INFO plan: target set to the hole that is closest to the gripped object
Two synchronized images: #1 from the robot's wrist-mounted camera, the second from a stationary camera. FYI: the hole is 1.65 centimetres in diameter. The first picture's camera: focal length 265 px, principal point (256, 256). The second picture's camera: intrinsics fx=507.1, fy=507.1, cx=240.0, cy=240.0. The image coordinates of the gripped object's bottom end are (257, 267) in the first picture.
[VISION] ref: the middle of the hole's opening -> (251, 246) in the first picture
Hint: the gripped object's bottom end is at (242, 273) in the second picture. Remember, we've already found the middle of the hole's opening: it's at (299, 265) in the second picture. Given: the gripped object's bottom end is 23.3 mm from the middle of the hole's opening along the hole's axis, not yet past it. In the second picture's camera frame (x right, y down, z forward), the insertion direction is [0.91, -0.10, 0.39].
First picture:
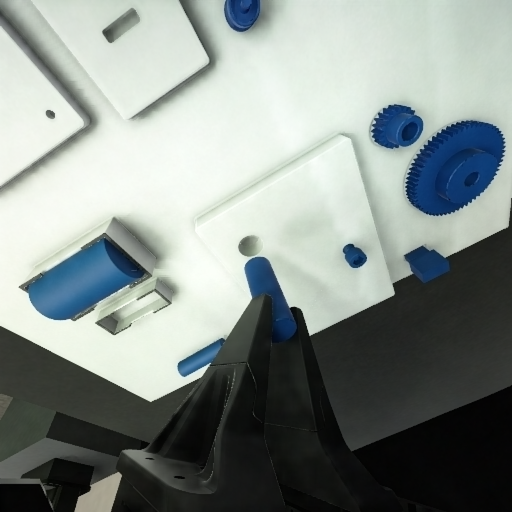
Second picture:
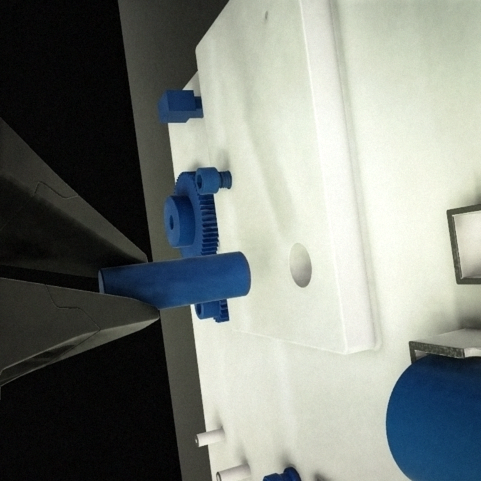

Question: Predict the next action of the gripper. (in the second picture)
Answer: It's lined up and straight, so slide it straight in.
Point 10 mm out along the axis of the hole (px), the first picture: (253, 254)
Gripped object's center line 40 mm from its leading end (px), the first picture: (274, 316)
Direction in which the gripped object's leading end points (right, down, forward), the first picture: [-0.20, -0.55, 0.81]
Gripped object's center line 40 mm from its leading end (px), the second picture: (130, 289)
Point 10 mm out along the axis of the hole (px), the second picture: (275, 268)
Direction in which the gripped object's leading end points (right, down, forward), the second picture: [0.93, -0.11, 0.36]
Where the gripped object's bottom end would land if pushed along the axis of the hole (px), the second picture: (299, 265)
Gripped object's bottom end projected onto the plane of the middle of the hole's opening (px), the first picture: (251, 246)
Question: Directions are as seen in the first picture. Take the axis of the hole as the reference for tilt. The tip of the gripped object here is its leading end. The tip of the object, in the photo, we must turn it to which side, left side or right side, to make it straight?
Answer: right
